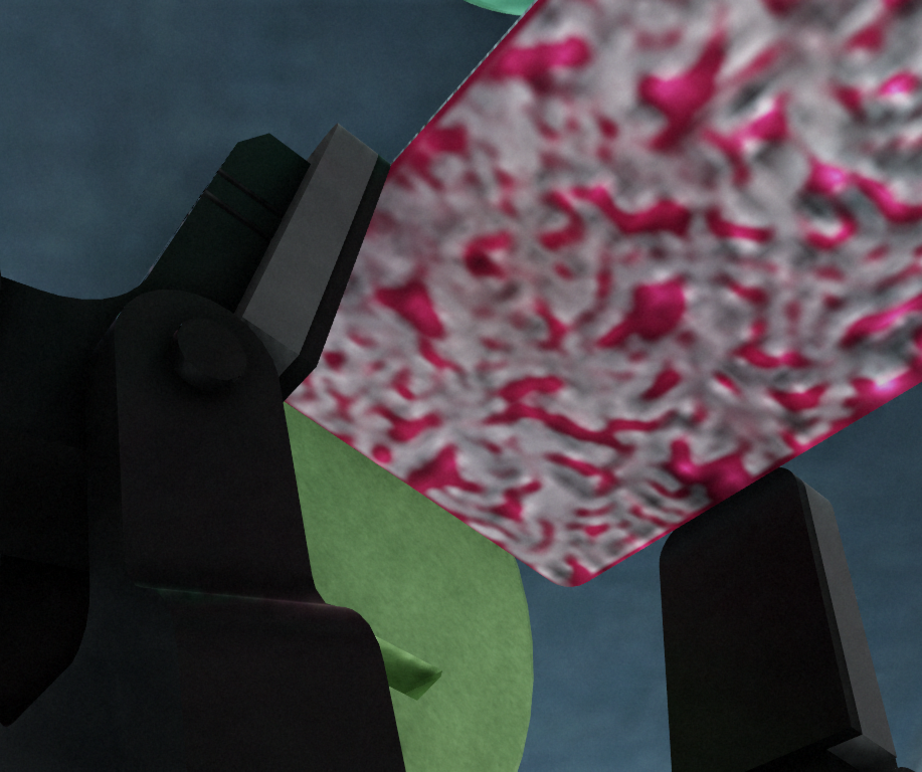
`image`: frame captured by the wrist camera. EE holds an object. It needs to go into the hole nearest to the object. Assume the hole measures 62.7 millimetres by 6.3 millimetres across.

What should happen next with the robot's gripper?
Tilt the object's tail end 9.2° left and 9.6° toward the bottom of the picture, pivoting on its leading end. Move the object 8.9 mm left and 8.7 mm toward the bottom of the picture. Then guide it straight in.
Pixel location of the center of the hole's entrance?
[262, 599]
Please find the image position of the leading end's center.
[411, 482]
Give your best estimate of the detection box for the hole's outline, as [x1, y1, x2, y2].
[57, 495, 442, 694]
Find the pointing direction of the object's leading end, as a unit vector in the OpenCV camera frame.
[-0.61, 0.55, 0.57]
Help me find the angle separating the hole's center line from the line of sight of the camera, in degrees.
26.9°
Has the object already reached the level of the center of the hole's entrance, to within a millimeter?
no
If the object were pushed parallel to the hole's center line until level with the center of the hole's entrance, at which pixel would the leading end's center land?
[320, 555]
